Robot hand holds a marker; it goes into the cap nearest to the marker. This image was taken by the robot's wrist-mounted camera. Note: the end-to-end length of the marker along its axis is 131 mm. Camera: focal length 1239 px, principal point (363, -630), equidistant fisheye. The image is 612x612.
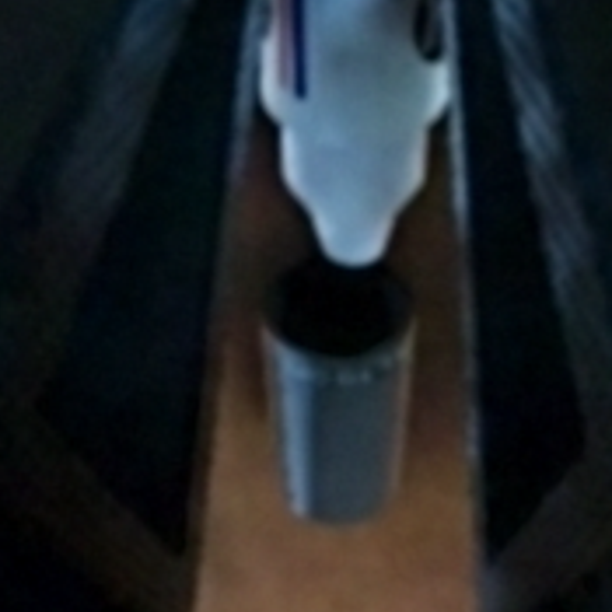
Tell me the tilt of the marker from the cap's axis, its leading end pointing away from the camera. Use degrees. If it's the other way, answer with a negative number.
-1
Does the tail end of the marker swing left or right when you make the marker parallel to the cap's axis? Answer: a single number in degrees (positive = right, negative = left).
0
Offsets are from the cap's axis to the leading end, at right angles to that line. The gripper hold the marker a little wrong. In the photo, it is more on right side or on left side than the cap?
Right side
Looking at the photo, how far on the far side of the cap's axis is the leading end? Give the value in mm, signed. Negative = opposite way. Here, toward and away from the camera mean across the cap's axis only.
-0.5
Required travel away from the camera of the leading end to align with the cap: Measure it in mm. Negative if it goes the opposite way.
0.5
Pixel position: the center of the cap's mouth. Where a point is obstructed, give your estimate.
(338, 304)
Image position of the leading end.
(353, 284)
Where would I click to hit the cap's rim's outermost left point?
(270, 302)
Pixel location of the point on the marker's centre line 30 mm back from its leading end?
(355, 68)
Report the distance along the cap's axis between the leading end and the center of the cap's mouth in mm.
4.0 mm
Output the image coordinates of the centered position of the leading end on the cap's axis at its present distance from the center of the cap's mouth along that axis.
(338, 281)
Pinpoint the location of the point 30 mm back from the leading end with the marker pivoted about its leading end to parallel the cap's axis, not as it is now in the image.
(355, 70)
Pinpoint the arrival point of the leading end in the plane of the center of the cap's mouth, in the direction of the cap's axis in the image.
(353, 307)
